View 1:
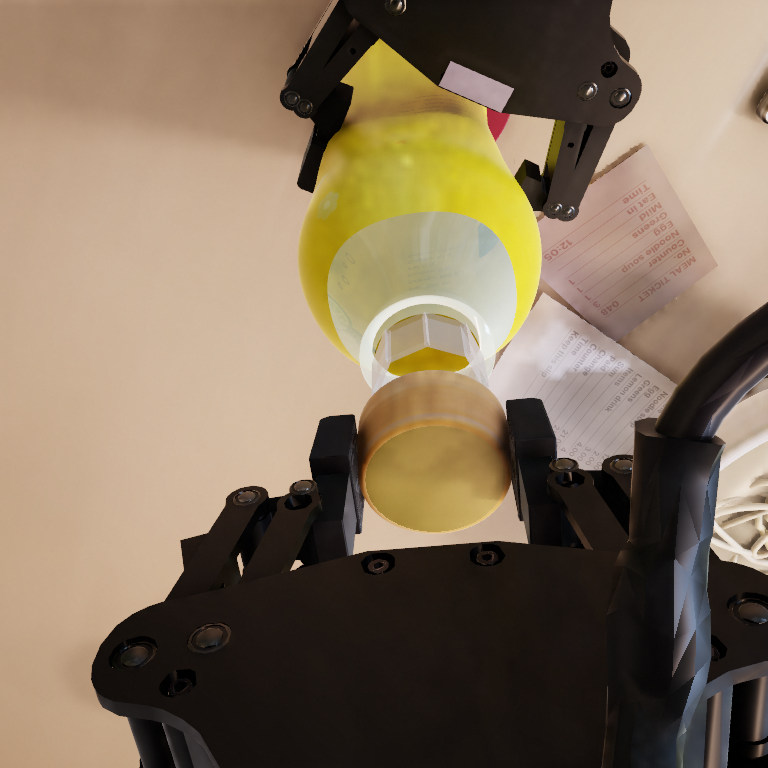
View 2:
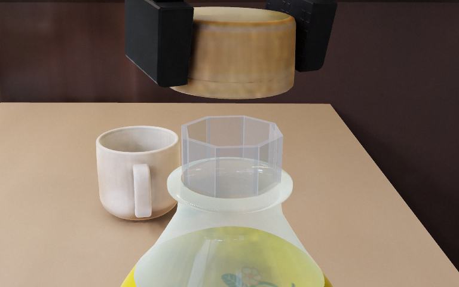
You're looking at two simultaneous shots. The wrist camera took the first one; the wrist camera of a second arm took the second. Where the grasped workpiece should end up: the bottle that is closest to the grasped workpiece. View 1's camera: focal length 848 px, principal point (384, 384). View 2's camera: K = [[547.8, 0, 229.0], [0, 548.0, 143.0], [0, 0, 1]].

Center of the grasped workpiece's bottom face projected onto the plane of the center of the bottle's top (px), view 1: (429, 397)
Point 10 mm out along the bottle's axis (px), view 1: (431, 418)
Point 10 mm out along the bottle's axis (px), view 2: (231, 90)
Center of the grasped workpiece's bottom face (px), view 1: (432, 430)
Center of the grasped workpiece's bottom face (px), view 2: (228, 82)
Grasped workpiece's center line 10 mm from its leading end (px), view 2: (229, 40)
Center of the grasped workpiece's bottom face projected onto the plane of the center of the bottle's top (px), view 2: (227, 127)
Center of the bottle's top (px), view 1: (429, 390)
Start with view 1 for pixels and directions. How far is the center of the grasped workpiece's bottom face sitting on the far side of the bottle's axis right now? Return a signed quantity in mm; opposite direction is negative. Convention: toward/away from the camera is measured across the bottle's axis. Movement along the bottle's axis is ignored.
2
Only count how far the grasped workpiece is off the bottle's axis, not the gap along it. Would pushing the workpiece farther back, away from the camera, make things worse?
Yes
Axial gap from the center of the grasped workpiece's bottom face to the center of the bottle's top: 12 mm
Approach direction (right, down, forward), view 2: [-0.02, 0.94, 0.35]
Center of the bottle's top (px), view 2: (231, 130)
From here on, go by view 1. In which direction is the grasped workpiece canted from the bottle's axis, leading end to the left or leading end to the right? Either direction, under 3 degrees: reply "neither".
neither
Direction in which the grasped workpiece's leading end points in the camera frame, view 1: [0.01, -0.57, 0.82]
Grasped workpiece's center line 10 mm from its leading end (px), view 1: (434, 460)
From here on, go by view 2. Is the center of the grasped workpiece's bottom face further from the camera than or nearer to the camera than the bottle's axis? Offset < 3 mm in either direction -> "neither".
neither
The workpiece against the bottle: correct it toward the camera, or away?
toward the camera
